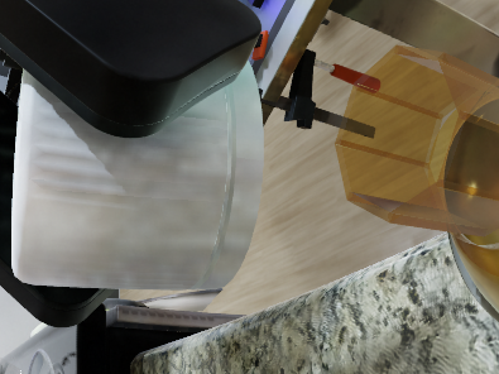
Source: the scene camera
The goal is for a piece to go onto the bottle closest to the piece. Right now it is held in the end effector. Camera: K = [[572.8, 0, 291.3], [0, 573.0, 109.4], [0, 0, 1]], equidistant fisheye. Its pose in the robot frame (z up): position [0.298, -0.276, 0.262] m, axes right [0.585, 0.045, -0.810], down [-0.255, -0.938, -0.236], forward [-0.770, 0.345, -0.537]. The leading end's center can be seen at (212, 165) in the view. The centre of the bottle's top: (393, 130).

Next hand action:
Swing the piece's tail end 9° up in the image and 5° closer to the camera, pivoting on its leading end. Move the piece 10.7 mm up in the image and 5.0 mm closer to the camera. Then guide it straight on.
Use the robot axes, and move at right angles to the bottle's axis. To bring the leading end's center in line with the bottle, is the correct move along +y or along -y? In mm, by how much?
+y, 8.3 mm
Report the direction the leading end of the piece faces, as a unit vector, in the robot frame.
[0.13, 0.11, -0.99]
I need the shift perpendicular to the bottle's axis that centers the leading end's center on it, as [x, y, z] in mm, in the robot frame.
[8.4, 8.3, 0.0]
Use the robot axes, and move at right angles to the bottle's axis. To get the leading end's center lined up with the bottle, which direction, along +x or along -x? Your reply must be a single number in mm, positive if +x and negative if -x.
+8.4
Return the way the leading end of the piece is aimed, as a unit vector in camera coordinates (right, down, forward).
[0.88, 0.10, 0.46]
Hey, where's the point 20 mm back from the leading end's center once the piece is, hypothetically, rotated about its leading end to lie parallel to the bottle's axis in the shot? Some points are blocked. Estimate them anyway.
(61, 130)
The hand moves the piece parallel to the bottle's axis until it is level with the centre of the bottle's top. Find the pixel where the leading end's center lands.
(354, 195)
